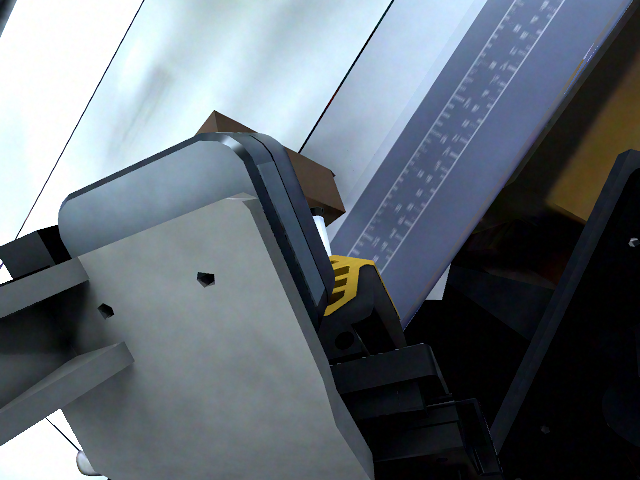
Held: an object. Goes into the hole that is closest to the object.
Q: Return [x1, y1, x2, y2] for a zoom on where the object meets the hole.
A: [240, 150, 340, 250]
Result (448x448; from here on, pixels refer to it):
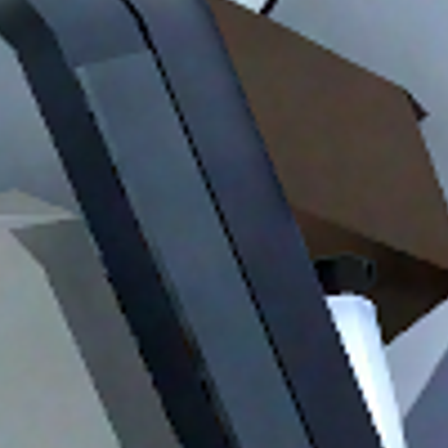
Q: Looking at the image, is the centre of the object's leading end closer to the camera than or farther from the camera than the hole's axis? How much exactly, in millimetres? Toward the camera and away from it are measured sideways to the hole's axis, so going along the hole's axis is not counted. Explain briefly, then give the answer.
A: Leading end at (339, 313), hole at (328, 283)
Gap along the axis ≈ 7.4 mm
Pushed straight in, it lands at (323, 263)
Its miss has a component of 20.4 px closer to the camera
Scale that way ≈ 4.6 px/mm
Offset = 20.4 / 4.6 = 4.4 mm
So: Closer, 4.4 mm
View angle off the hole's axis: 57°
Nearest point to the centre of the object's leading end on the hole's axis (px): (344, 332)
